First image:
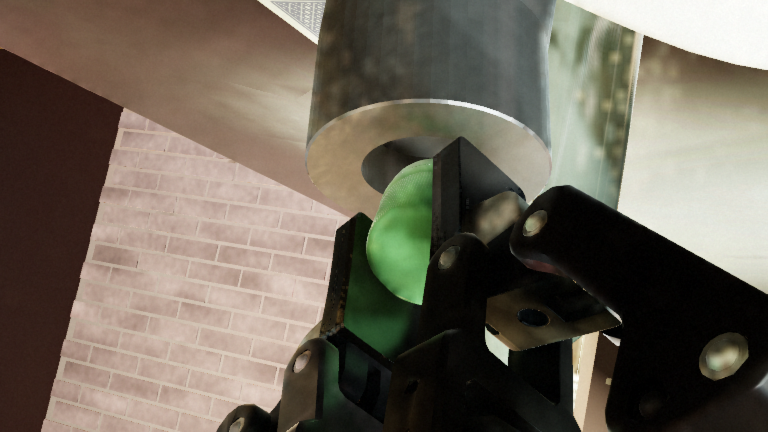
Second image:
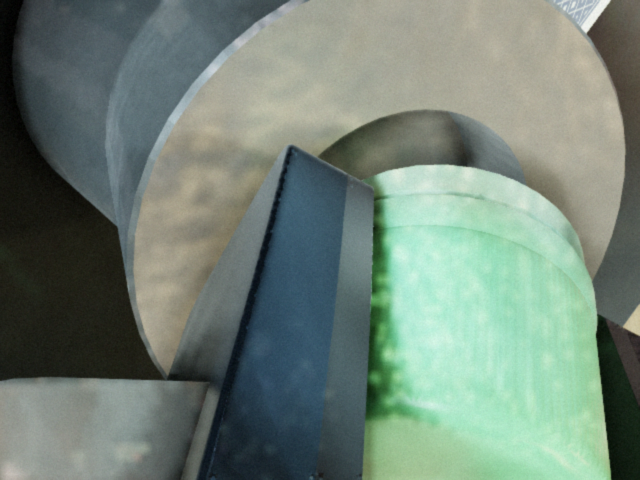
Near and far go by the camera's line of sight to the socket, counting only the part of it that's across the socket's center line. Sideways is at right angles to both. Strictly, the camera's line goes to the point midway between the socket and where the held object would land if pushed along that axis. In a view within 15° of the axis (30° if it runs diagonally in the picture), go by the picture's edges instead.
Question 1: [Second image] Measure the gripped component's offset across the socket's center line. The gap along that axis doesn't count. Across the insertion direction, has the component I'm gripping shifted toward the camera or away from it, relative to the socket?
It has shifted toward the camera.
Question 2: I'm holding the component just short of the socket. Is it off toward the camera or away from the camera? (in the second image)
It's off toward the camera.
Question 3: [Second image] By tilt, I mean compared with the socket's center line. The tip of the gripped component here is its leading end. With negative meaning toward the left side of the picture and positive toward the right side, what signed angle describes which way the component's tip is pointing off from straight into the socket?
+33.9°
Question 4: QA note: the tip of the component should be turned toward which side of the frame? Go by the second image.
Left
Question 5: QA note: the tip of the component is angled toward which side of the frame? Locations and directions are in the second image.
Right
